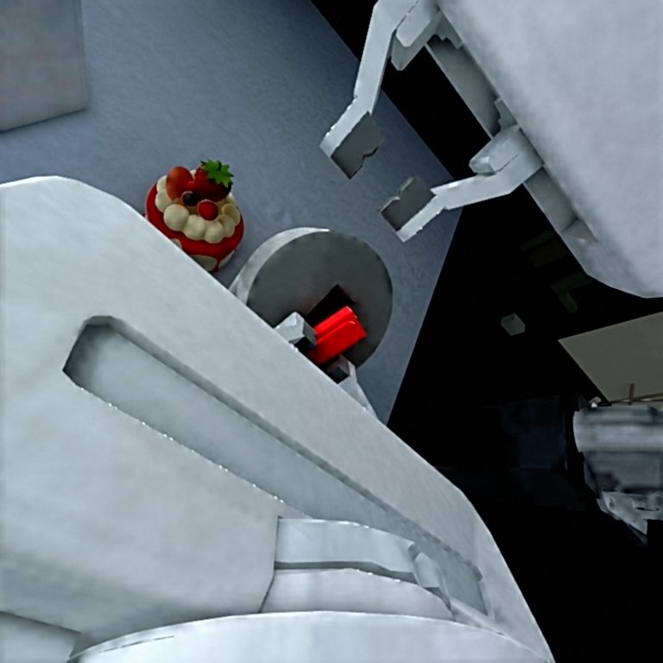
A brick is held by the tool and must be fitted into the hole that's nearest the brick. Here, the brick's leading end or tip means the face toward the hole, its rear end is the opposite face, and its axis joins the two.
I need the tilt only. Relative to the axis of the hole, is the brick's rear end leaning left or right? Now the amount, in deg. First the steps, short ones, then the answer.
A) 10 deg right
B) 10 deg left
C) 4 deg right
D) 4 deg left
Leading end at [330, 333]
10 mm back along its center line: [334, 340]
If it were straight, that would be at [337, 340]
The difference has a component of 3.2 px left
At about 1.78 px/mm, that's 3.2 / 1.78 = 1.8 mm
Its rear end leans asin(1.8 / 10) = 10° that way, so its leading end points right
So: B

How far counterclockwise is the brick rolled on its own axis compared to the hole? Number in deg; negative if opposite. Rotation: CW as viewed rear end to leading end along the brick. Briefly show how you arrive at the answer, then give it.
Across its leading end, its midline runs from [306, 349] to [354, 317]
Matched to the hole, that would run from [309, 352] to [351, 313]
So it's rolled about 11° clockwise
So: -11

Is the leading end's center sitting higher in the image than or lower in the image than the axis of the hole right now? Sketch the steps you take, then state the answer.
Leading end at [330, 333], hole at [326, 314]
Gap along the axis ≈ 5.8 mm
Pushed straight in, it lands at [326, 329]
Its miss has a component of 15.3 px down in the image
Scale that way ≈ 1.68 px/mm
Offset = 15.3 / 1.68 = 9.1 mm
So: lower

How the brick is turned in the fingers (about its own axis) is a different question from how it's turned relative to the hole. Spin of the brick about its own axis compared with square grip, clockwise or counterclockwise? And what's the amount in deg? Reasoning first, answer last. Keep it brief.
Across its leading end, its midline runs from [306, 349] to [354, 317]
Square in the fingers, that would run from [309, 353] to [350, 313]
So it's rolled about 12° clockwise
So: clockwise, 12 deg

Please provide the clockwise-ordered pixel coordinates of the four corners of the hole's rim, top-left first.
[337, 283], [355, 303], [316, 344], [296, 326]

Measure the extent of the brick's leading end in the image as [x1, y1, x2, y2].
[298, 305, 360, 359]

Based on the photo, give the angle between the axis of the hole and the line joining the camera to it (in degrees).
29 deg

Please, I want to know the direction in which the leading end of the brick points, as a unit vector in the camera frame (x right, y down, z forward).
[-0.23, -0.34, 0.91]
